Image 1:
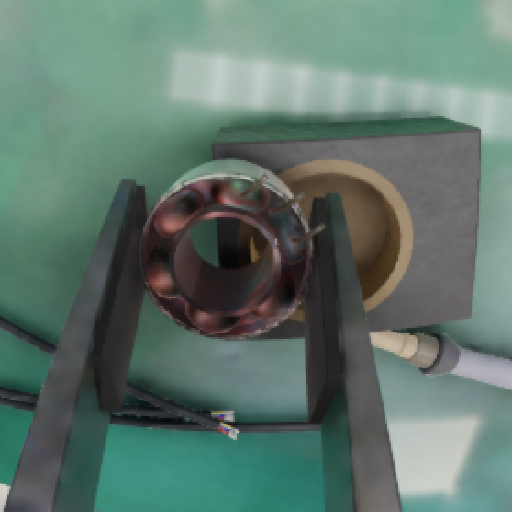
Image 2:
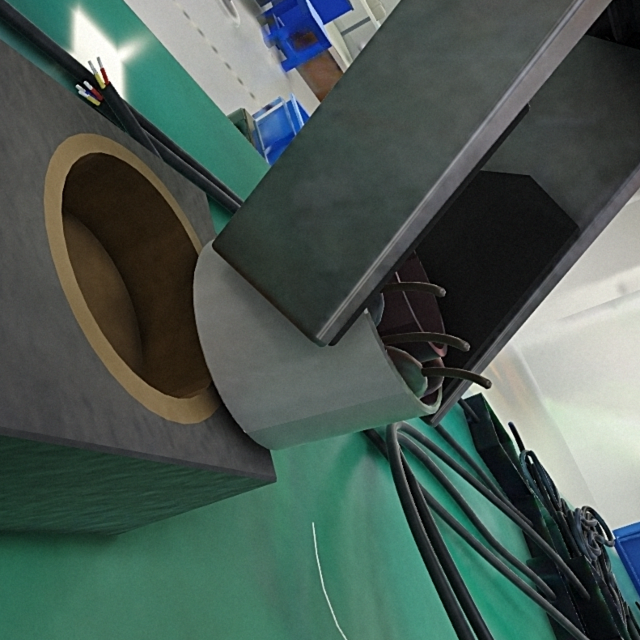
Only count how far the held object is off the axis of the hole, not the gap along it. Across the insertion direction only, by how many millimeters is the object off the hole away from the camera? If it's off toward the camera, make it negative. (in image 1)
-10.2 mm
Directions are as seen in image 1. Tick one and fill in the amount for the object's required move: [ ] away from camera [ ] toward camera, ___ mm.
Away from camera, 10.2 mm
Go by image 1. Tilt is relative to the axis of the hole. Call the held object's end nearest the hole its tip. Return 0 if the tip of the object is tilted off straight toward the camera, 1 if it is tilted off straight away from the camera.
1
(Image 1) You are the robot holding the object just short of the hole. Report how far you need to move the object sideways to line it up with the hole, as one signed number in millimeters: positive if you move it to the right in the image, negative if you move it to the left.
+30.1 mm
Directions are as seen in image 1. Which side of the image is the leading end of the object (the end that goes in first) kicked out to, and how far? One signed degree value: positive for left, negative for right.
2°
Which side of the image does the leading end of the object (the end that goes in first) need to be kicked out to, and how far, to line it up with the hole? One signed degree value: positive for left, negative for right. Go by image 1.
-2°
